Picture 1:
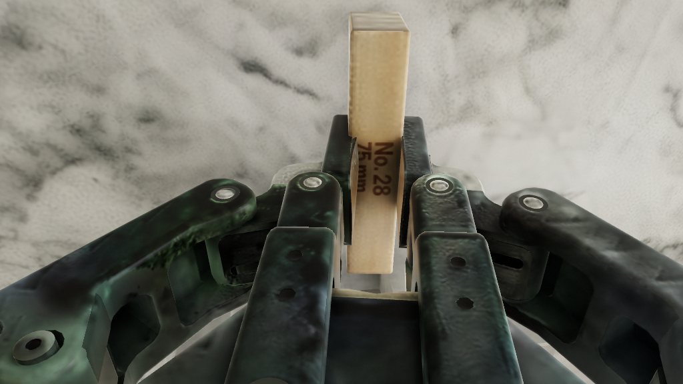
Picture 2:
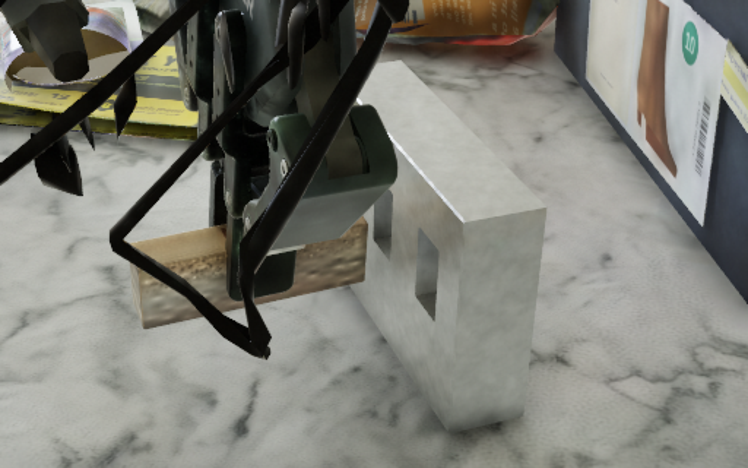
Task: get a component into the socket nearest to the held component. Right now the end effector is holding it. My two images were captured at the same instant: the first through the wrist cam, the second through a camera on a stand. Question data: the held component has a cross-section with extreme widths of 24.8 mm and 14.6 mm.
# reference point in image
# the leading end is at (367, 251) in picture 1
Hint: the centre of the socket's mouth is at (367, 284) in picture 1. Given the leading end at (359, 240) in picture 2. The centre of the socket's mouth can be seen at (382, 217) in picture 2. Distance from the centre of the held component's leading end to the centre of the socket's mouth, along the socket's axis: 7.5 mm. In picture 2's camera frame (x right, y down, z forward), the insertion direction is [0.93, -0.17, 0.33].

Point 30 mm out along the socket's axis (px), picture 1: (371, 208)
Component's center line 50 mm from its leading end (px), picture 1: (373, 110)
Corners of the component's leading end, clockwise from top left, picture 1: (345, 229), (386, 230), (392, 275), (346, 275)
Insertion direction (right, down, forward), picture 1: [-0.02, 0.85, 0.53]
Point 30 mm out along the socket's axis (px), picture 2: (295, 232)
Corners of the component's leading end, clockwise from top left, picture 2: (353, 197), (369, 224), (365, 282), (350, 255)
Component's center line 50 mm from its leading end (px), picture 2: (212, 270)
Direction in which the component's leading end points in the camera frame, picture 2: [0.93, -0.19, 0.32]
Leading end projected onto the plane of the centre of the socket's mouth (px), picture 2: (380, 236)
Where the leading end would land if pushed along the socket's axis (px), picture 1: (366, 268)
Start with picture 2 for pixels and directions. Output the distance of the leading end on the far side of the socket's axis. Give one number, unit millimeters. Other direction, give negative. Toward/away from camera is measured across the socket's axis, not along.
6
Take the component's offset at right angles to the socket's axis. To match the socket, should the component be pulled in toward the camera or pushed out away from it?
Pulled in
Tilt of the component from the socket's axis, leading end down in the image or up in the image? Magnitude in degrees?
Up, 1.4 deg
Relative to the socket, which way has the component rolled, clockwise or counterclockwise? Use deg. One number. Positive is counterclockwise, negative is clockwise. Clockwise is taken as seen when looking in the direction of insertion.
-7.7
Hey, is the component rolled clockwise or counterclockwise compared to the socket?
Clockwise
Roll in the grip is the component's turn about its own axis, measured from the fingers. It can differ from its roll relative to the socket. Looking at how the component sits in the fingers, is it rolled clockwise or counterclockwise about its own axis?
Counterclockwise
